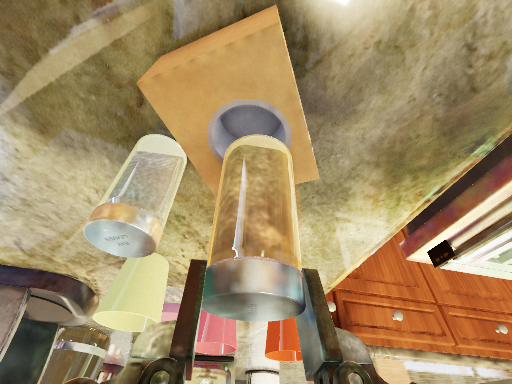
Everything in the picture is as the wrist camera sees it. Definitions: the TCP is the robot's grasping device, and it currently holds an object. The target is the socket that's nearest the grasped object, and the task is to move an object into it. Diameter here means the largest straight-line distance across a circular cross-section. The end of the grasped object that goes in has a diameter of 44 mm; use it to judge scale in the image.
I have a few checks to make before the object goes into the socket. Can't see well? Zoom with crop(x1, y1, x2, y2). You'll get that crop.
crop(60, 40, 370, 350)
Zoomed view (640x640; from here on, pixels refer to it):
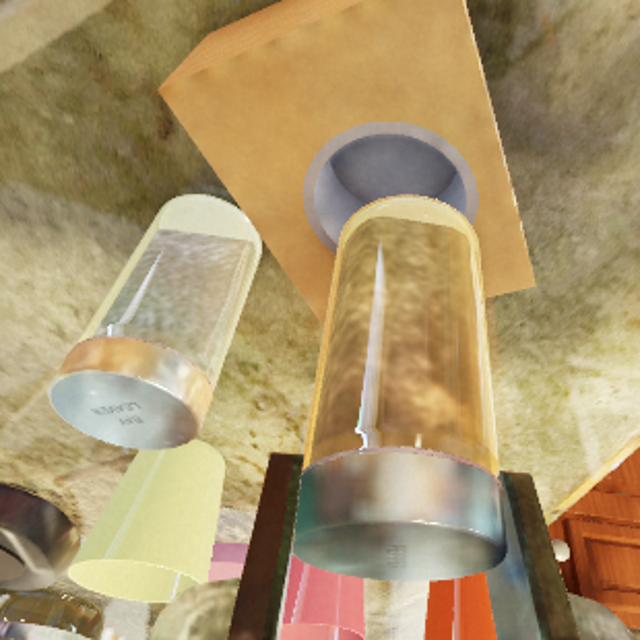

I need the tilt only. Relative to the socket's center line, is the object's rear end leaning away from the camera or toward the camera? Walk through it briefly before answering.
If it were straight, the object would be seen about 38° from end-on
It's seen about 43° from end-on
Its rear end leans 43 - 38 = 5° away from the camera, so its leading end points toward the camera
Final answer: Away

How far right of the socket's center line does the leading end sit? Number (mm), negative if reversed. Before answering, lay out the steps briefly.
Leading end at [408, 247], socket at [390, 206]
Gap along the axis ≈ 3.9 mm
Pushed straight in, it lands at [409, 239]
Its miss has a component of 20.5 px right
Scale that way ≈ 3.18 px/mm
Offset = 20.5 / 3.18 = 6.4 mm
Final answer: +6.4

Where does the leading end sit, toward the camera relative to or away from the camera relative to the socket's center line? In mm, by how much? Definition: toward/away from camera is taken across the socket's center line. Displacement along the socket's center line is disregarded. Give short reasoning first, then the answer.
Leading end at [408, 247], socket at [390, 206]
Gap along the axis ≈ 3.9 mm
Pushed straight in, it lands at [409, 239]
Its miss has a component of 32.7 px away from the camera
Scale that way ≈ 2.64 px/mm
Offset = 32.7 / 2.64 = 12.4 mm
Final answer: Away, 12.4 mm

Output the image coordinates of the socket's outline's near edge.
[393, 133]

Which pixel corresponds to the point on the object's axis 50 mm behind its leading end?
[403, 381]

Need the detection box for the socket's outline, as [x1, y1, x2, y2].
[314, 133, 466, 264]

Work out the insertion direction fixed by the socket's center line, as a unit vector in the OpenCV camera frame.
[0.03, -0.71, 0.70]

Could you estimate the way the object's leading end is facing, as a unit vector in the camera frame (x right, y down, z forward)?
[0.03, -0.77, 0.64]

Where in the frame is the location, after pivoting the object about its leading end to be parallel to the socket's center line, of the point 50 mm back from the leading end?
[404, 371]

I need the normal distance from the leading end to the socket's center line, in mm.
14.0 mm
